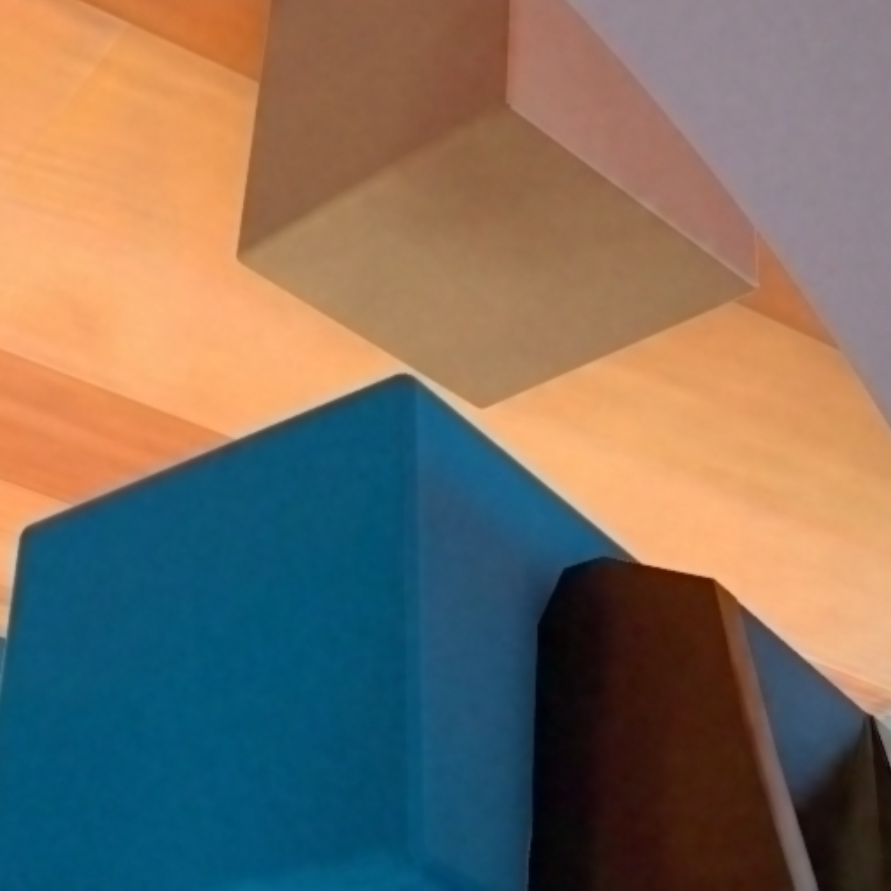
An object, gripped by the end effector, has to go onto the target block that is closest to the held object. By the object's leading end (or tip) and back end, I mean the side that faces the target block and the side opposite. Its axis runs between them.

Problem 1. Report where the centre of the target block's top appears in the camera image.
(492, 275)
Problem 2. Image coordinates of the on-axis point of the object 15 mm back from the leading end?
(487, 858)
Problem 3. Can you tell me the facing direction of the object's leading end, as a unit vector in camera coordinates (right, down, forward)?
[0.06, -0.80, 0.60]
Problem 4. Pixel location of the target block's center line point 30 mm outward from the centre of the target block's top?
(479, 628)
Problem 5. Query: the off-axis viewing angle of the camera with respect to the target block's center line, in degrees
54 degrees
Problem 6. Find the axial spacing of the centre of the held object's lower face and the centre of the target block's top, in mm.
32 mm
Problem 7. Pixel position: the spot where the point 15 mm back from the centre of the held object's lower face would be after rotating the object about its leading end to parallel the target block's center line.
(470, 861)
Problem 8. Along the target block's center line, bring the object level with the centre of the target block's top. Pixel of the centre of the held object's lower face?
(492, 267)
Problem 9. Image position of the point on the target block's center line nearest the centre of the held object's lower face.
(478, 651)
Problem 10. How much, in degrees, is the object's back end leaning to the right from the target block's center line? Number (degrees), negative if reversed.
4
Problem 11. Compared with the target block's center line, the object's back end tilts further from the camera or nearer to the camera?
nearer
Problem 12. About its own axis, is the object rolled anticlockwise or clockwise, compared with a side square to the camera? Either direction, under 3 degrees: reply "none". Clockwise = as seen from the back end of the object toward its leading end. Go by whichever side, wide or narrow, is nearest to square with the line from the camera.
anticlockwise
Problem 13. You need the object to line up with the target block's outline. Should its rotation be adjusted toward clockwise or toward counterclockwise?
It should be adjusted toward counterclockwise.
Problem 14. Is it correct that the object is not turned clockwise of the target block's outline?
No
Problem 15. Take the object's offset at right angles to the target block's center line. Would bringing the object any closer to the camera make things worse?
Yes
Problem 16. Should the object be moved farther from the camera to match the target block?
Yes
